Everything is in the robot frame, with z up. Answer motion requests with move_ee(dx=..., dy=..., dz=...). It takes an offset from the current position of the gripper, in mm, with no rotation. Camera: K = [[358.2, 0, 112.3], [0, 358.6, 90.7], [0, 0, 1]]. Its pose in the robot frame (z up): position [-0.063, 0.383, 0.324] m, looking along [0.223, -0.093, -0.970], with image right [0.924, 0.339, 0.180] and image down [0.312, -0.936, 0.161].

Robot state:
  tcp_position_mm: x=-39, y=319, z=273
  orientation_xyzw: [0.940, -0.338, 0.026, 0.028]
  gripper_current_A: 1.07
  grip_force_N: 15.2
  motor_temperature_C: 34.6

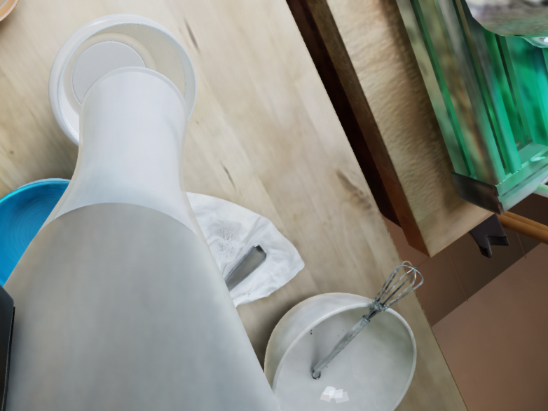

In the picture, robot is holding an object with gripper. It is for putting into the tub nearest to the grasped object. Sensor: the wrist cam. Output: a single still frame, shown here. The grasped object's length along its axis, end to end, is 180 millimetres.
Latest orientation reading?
[0.940, -0.338, 0.026, 0.028]
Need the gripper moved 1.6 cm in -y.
move_ee(dx=0, dy=-16, dz=0)
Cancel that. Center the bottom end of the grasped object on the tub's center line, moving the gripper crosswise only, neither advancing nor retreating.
move_ee(dx=-4, dy=13, dz=0)
